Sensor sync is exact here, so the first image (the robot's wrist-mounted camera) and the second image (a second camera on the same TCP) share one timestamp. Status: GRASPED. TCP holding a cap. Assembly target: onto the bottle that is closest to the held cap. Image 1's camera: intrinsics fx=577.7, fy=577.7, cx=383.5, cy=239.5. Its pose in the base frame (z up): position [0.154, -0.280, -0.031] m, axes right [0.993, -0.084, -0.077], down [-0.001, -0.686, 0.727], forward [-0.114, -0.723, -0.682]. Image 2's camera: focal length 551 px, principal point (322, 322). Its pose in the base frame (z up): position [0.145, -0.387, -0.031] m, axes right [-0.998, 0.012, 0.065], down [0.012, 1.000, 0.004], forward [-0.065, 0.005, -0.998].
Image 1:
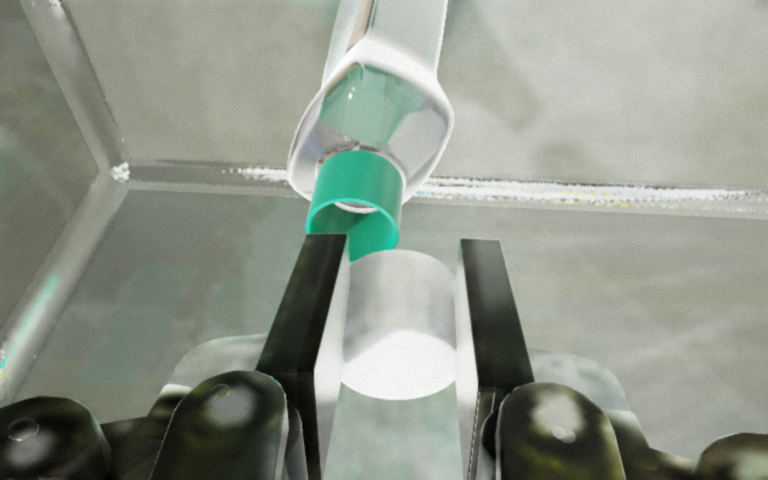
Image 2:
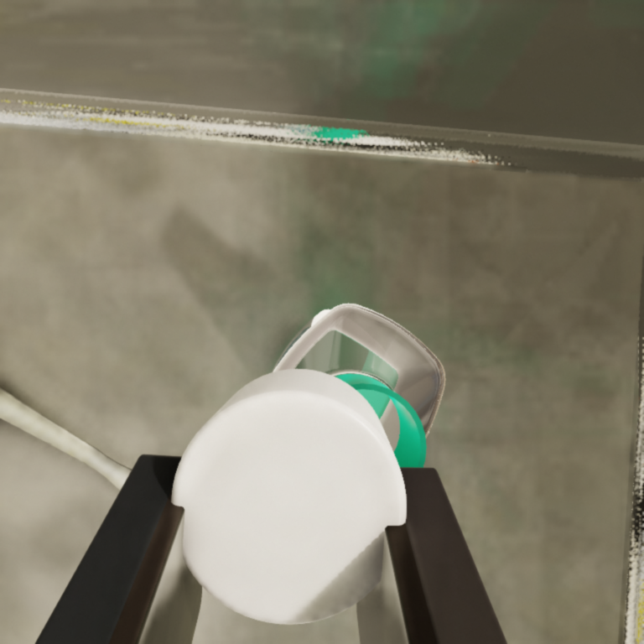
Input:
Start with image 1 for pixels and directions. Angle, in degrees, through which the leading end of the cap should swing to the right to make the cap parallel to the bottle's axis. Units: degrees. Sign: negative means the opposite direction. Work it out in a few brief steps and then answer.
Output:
Leading end at (396, 289)
10 mm back along its center line: (397, 330)
If it were straight, that would be at (393, 331)
The difference has a component of 3.7 px to the right
At about 5.36 px/mm, that's 3.7 / 5.36 = 0.7 mm
Its back end leans asin(0.7 / 10) = 4° that way, so its leading end points to the left
Final answer: 4

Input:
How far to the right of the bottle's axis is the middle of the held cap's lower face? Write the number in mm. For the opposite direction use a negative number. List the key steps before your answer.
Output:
Leading end at (396, 289), bottle at (352, 233)
Gap along the axis ≈ 13.6 mm
Pushed straight on, it lands at (400, 239)
Its miss has a component of 48.9 px to the right
Scale that way ≈ 4.67 px/mm
Offset = 48.9 / 4.67 = 10.5 mm
Final answer: 10.5

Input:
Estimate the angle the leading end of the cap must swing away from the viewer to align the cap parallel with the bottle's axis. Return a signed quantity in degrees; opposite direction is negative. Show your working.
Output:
Leading end at (396, 289)
10 mm back along its center line: (397, 330)
If it were straight, that would be at (393, 331)
The difference has a component of 1.0 px toward the viewer
At about 3.05 px/mm, that's 1.0 / 3.05 = 0.3 mm
Its back end leans asin(0.3 / 10) = 2° that way, so its leading end points away from the viewer
Final answer: -2

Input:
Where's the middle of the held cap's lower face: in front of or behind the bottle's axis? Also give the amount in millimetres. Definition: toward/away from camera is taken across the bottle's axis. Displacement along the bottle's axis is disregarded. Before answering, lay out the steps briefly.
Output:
Image 1: leading end at (396, 289), bottle at (352, 233)
Image 2: leading end at (297, 458), bottle at (362, 448)
Let g be the gap along the axis, d the offset away from image 1's camera, and s the offset to the right in image 1
s ≈ 10.5 mm
In image 1 it looks 9.7 mm out along the axis: 0.73 g + 0.68 d - 0.04 s = 9.7
In image 2 it looks -3.1 mm out along the axis: 0.26 g - 0.74 d - 0.62 s = -3.1
Solving: g = 13.7 mm, d = 0.2 mm
Final answer: 0.2 mm behind

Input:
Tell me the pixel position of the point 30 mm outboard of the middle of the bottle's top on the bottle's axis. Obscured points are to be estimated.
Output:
(332, 353)

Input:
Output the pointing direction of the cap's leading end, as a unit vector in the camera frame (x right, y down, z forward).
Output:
[0.00, -0.71, 0.70]

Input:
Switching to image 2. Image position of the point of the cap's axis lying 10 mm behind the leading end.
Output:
(293, 483)

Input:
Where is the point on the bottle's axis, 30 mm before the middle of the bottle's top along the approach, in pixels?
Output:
(403, 518)

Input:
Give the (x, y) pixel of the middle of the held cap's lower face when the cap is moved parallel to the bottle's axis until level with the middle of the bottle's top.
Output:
(296, 436)

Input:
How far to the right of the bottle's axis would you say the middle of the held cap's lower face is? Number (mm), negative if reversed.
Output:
-10.3

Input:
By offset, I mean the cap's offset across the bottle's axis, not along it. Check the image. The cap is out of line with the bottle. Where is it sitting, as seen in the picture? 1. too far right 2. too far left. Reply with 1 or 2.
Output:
2

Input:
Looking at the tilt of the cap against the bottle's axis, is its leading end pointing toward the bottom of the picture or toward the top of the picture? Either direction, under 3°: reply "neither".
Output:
neither
